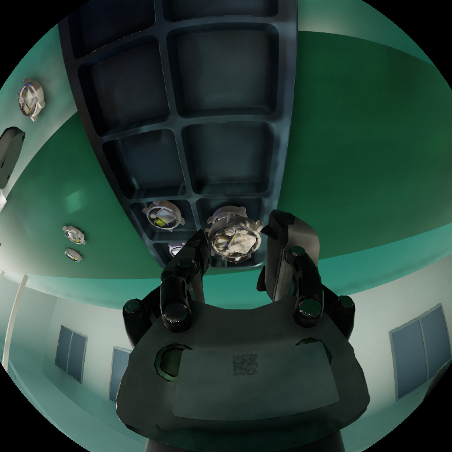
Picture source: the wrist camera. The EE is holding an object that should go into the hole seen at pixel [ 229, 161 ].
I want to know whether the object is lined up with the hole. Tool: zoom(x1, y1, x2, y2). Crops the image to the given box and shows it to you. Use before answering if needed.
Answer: zoom(120, 60, 330, 270)
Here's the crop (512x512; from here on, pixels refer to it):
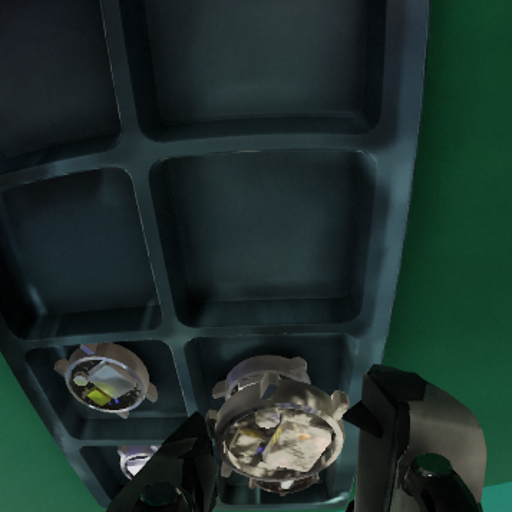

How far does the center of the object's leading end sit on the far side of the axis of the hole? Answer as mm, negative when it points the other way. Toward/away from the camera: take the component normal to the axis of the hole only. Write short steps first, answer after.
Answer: Leading end at (279,421), hole at (265,246)
Gap along the axis ≈ 38.9 mm
Pushed straight in, it lands at (276,334)
Its miss has a component of 87.6 px away from the camera
Scale that way ≈ 2.46 px/mm
Offset = 87.6 / 2.46 = 35.6 mm
Final answer: +35.6

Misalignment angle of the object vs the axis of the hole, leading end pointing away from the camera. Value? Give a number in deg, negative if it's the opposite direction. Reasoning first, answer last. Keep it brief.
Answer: If it were straight, the object would be seen about 52° from end-on
It's seen about 49° from end-on
Its back end leans 52 - 49 = 3° towards the camera, so its leading end points away from the camera
Final answer: +3
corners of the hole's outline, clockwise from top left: (146,160), (377,151), (358,322), (179,328)
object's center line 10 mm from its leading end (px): (280,447)
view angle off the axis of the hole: 29 degrees
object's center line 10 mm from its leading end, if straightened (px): (279,449)
